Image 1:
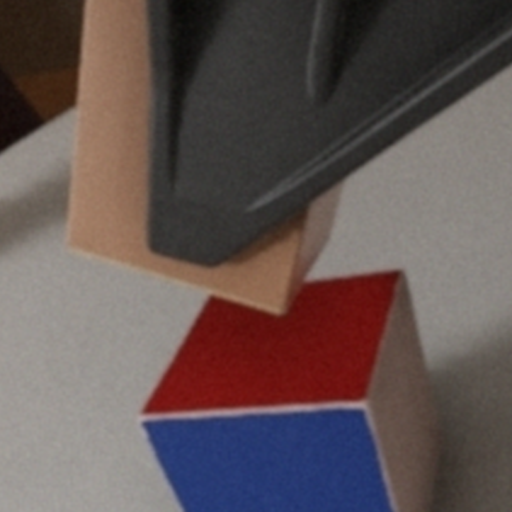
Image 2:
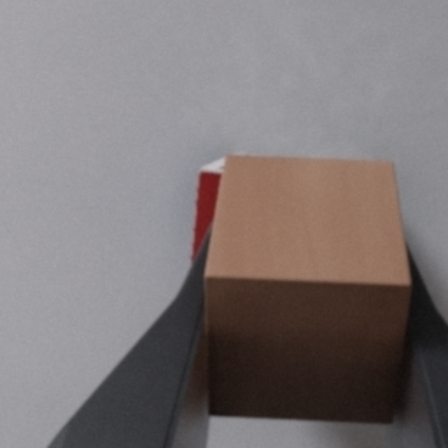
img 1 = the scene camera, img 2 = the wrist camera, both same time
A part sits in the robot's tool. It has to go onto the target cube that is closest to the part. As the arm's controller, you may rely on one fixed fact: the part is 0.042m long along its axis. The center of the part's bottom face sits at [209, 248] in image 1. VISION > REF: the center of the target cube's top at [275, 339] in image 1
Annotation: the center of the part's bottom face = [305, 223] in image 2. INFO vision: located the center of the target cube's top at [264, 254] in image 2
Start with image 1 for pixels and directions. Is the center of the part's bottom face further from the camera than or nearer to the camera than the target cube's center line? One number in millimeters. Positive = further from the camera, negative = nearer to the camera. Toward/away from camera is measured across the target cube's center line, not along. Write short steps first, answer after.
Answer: Image 1: leading end at [209, 248], target cube at [275, 339]
Image 2: leading end at [305, 223], target cube at [264, 254]
Let g be the gap along the axis, d the offset away from image 1's camera, and s the offset to the right in image 1
s ≈ -5.9 mm
In image 1 it looks 19.5 mm out along the axis: 0.87 g + 0.5 d + 0.01 s = 19.5
In image 2 it looks -12.1 mm out along the axis: 0.31 g - 0.85 d + 0.43 s = -12.1
Solving: g = 13.2 mm, d = 16.1 mm
Answer: 16.1
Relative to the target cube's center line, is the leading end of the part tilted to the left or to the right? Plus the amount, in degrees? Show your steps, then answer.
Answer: Leading end at [209, 248]
10 mm back along its center line: [218, 196]
If it were straight, that would be at [191, 199]
The difference has a component of 26.7 px to the right
At about 5.66 px/mm, that's 26.7 / 5.66 = 4.7 mm
Its back end leans asin(4.7 / 10) = 28° that way, so its leading end points to the left
Answer: left, 28°
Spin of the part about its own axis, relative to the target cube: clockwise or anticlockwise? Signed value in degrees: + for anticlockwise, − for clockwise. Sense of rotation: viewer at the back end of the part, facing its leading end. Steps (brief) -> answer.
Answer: Across its leading end, its midline runs from [111, 220] to [311, 278]
Matched to the target cube, that would run from [111, 219] to [311, 279]
So it's rolled about 1° anticlockwise
Answer: 1
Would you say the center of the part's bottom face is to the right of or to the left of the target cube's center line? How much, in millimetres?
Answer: left, 5.9 mm
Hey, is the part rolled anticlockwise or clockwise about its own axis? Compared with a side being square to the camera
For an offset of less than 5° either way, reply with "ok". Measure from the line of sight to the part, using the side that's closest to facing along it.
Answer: clockwise
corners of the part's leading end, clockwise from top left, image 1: [64, 253], [149, 193], [331, 245], [286, 320]
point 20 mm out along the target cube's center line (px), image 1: [242, 237]
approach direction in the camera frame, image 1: [0.31, 0.78, 0.55]
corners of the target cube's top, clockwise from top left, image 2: [197, 167], [349, 186], [334, 342], [183, 318]
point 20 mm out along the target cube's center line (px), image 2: [246, 273]
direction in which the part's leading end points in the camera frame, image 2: [0.03, -0.49, 0.87]
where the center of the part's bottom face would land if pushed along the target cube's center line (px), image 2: [314, 213]
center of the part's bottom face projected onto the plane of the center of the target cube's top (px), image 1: [231, 309]
